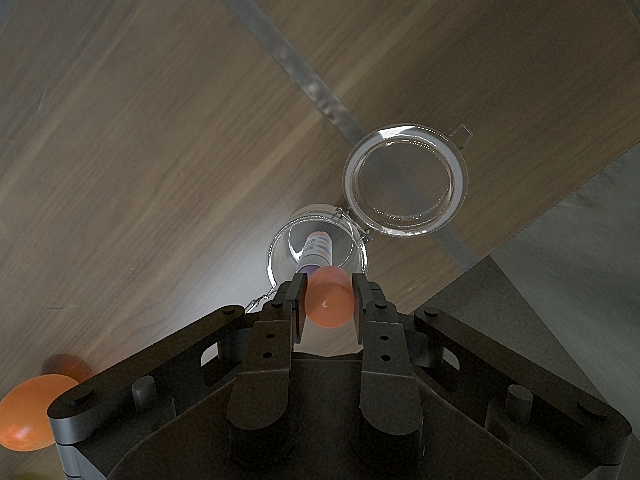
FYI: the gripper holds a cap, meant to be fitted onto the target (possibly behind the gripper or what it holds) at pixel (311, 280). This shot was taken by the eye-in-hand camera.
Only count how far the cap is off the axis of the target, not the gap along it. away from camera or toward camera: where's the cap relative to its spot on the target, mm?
toward camera, 5.4 mm
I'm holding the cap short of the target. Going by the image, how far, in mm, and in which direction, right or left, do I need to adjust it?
12.0 mm, left
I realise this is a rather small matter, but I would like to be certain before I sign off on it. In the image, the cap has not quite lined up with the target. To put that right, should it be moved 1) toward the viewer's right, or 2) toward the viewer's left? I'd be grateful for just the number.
2
